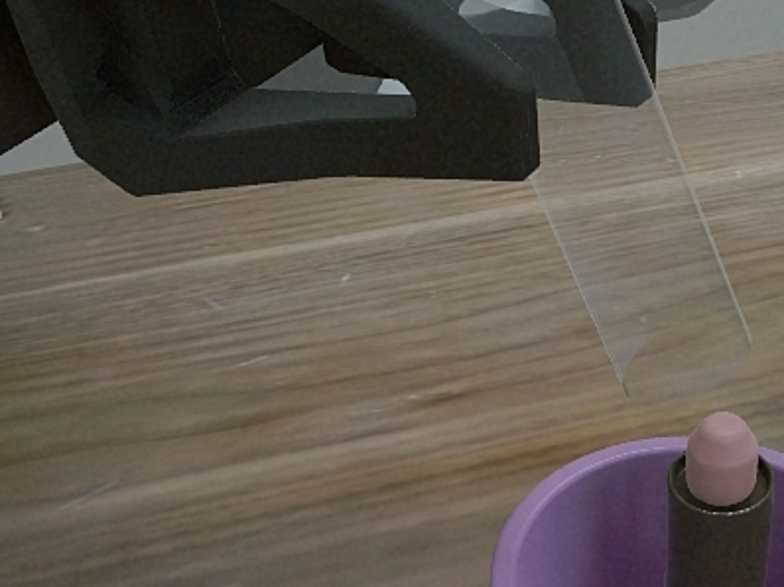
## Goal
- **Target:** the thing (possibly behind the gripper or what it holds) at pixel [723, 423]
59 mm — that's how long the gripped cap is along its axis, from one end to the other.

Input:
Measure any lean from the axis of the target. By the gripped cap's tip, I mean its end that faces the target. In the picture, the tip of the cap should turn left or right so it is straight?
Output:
left
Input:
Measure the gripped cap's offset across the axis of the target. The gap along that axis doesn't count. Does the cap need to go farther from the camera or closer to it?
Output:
Closer to the camera, by 5 mm.
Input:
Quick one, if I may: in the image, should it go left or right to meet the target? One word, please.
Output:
right
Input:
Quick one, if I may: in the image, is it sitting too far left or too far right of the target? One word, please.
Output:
left
